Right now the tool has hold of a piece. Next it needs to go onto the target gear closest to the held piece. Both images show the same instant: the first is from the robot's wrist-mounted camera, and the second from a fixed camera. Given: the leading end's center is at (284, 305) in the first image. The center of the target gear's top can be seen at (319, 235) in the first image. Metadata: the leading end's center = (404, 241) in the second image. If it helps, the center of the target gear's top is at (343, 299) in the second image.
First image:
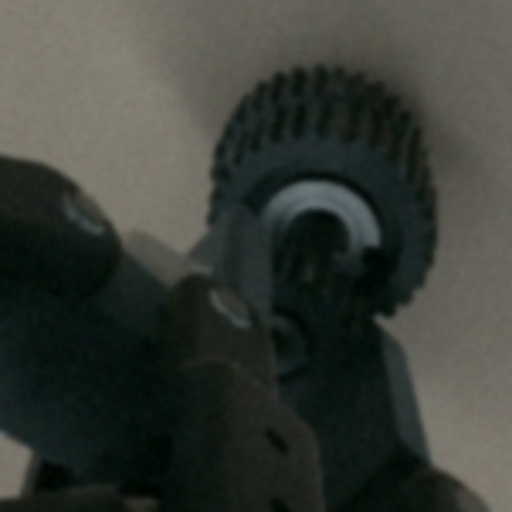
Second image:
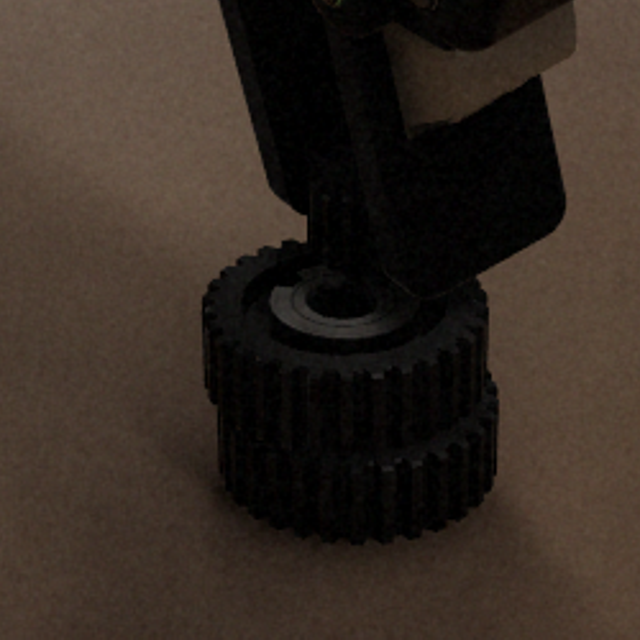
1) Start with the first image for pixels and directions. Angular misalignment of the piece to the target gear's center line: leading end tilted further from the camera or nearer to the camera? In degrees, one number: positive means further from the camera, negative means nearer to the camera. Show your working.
If it were straight, the piece would be seen about 33° from end-on
It's seen about 33° from end-on
Its rear end leans 33 - 33 = 0°
=> 0
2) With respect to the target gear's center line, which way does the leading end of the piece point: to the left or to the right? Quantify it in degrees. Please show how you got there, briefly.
Leading end at (284, 305)
10 mm back along its center line: (272, 346)
If it were straight, that would be at (273, 346)
The difference has a component of 0.5 px to the left
At about 7.55 px/mm, that's 0.5 / 7.55 = 0.1 mm
Its rear end leans asin(0.1 / 10) = 1° that way, so its leading end points to the right
=> right, 1°
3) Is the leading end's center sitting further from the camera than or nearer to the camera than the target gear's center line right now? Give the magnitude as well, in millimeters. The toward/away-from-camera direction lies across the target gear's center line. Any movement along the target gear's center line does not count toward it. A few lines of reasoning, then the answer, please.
The first image: leading end at (284, 305), target gear at (319, 235)
The second image: leading end at (404, 241), target gear at (343, 299)
Let g be the gap along the axis, d the offset away from the first image's camera, and s the offset to the right in the first image
s ≈ -2.3 mm
In the first image it looks 10.6 mm out along the axis: 0.5 g + 0.87 d + 0.01 s = 10.6
In the second image it looks 6.7 mm out along the axis: 0.86 g + 0.45 d + 0.24 s = 6.7
Solving: g = 2.9 mm, d = 10.5 mm
=> further, 10.5 mm
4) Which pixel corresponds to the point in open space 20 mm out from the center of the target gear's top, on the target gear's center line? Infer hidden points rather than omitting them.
(299, 314)
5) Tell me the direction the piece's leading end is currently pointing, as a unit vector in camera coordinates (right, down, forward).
[0.18, -0.28, 0.94]
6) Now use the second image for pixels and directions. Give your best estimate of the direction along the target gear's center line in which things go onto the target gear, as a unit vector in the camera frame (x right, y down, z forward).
[0.08, 0.87, 0.49]
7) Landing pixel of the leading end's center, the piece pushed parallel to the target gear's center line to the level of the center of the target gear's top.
(404, 263)
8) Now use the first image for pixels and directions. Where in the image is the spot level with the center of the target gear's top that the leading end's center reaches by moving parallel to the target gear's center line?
(286, 294)
